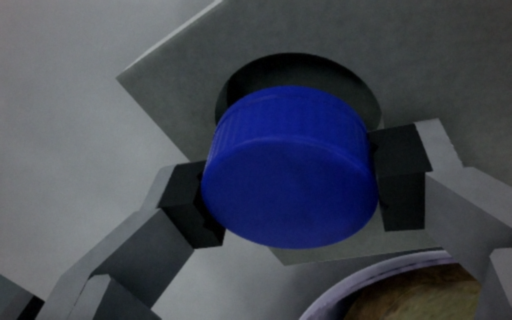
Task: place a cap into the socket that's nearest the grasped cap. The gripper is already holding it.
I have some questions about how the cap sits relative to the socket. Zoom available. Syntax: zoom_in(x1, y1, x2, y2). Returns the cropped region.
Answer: zoom_in(140, 0, 440, 300)
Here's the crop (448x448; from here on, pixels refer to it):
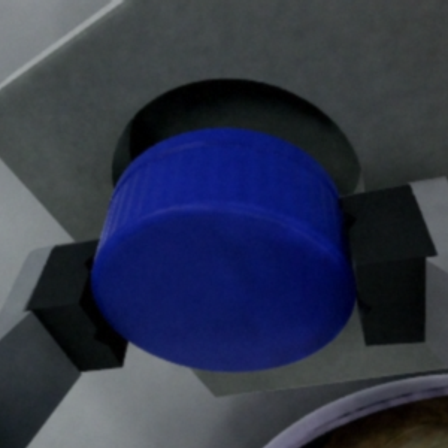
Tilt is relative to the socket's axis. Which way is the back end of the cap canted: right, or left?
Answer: It's canted right.
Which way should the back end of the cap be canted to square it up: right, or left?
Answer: It should be canted left.
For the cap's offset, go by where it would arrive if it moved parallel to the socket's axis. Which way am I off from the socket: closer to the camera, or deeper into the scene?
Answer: Deeper into the scene.
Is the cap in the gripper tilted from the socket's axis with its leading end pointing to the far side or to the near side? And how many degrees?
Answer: 0.7° to the near side
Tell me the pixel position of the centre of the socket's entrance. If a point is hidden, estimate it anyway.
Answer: (230, 198)
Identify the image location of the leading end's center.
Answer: (223, 226)
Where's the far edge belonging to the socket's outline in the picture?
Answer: (208, 280)
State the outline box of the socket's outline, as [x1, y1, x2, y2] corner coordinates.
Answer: [111, 78, 362, 284]
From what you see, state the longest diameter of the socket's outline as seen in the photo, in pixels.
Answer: 254
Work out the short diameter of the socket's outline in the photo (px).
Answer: 204
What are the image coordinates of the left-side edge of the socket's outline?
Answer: (111, 168)
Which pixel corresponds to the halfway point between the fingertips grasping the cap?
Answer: (225, 239)
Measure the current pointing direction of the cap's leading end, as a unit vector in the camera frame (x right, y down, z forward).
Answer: [0.13, -0.69, 0.72]
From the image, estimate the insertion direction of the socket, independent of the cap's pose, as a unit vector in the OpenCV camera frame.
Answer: [0.24, -0.65, 0.72]
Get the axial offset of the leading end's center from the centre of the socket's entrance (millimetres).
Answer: 5
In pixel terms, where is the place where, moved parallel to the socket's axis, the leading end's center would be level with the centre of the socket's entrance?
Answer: (227, 210)
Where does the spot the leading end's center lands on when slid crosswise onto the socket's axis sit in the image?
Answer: (226, 214)
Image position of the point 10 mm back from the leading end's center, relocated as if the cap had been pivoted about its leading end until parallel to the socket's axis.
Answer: (213, 265)
